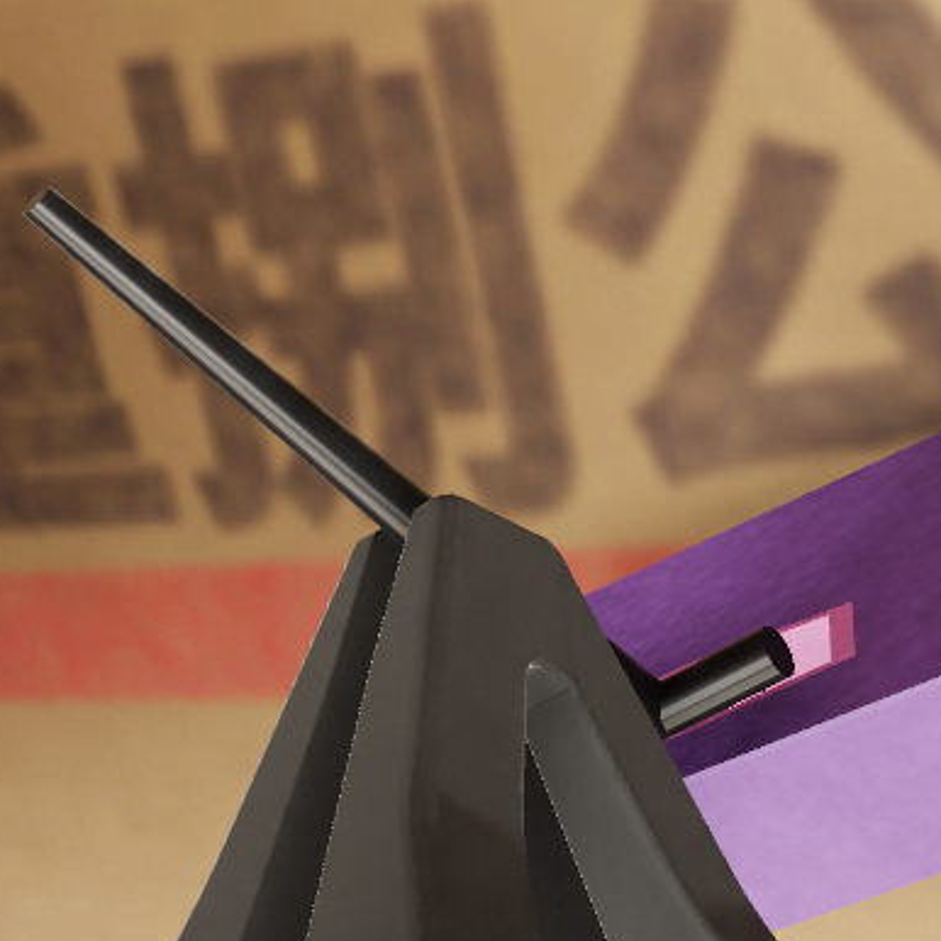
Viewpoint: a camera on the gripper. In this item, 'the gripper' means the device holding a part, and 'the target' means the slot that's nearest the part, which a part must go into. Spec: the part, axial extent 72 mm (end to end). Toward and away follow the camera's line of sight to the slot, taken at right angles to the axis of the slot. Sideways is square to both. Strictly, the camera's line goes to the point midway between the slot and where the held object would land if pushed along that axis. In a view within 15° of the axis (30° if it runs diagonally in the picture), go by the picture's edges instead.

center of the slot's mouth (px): (691, 695)
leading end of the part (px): (667, 731)
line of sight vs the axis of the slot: 54°
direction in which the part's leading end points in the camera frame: [0.66, 0.62, 0.42]
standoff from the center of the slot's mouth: 2.9 mm
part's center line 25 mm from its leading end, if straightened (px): (502, 546)
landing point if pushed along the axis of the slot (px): (684, 751)

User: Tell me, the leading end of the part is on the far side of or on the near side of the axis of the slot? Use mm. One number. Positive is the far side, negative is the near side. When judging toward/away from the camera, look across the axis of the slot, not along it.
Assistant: -5.5

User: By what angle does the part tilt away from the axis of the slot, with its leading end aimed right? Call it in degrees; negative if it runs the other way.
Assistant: 7

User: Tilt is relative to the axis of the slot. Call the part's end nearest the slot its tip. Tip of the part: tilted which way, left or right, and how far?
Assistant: 7° to the right

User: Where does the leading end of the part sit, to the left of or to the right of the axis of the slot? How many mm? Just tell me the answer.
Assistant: left, 3.8 mm

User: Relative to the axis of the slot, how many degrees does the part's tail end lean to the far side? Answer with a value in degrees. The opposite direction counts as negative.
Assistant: -1
